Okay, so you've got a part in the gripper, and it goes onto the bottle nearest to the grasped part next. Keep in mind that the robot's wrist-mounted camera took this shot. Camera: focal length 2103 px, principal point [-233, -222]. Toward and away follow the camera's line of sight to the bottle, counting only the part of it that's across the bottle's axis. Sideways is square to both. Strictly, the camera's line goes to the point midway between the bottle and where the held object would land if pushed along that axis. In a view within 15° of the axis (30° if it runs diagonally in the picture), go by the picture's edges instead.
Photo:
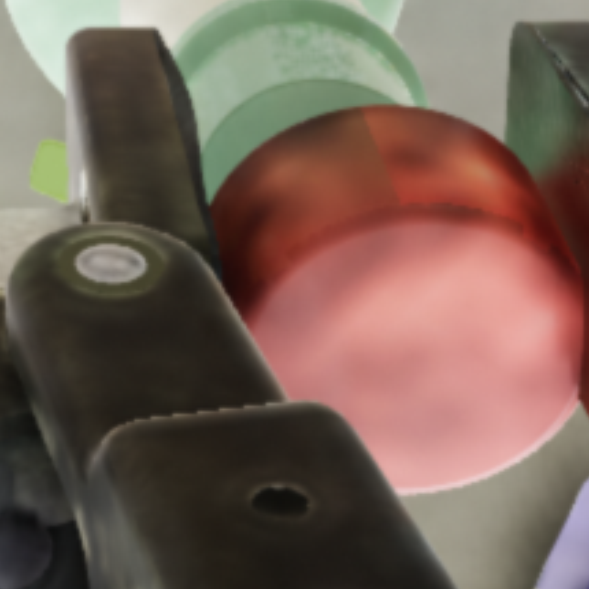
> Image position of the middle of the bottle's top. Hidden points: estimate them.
[320, 202]
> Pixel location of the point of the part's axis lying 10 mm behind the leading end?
[403, 330]
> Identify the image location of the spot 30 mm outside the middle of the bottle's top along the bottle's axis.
[377, 352]
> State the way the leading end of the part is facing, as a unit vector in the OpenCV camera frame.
[0.03, -0.39, 0.92]
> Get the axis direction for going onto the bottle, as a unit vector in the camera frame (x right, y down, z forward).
[0.13, -0.14, 0.98]
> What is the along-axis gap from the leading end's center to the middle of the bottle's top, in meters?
0.0121 m
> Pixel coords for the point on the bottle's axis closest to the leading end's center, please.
[341, 256]
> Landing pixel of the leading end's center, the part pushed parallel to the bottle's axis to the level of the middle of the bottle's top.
[348, 194]
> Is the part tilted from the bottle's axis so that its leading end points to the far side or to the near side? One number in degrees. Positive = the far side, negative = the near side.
-15.4
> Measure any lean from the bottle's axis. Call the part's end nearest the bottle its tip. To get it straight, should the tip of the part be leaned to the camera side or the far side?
Lean it 15.4° to the far side.
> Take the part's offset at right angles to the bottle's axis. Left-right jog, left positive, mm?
2.3 mm
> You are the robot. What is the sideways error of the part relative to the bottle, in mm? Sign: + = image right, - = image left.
+2.3 mm
